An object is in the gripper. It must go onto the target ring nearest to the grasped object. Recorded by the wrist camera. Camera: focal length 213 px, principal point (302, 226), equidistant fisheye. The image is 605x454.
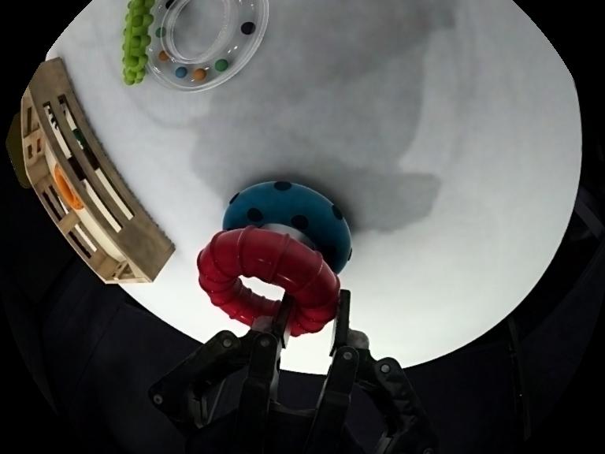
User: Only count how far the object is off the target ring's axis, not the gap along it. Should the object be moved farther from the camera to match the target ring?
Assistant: No
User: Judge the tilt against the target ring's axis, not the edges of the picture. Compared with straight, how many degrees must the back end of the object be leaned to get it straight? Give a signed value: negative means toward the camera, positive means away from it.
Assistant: +3.5°
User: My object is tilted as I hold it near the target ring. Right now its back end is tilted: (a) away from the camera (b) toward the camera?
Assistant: b
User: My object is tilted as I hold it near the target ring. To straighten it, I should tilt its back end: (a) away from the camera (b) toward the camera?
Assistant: a
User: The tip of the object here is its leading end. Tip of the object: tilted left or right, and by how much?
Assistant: Right by 1.6°
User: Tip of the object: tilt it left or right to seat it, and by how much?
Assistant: Left by 1.6°
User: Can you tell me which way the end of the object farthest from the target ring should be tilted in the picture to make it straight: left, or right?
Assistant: Right
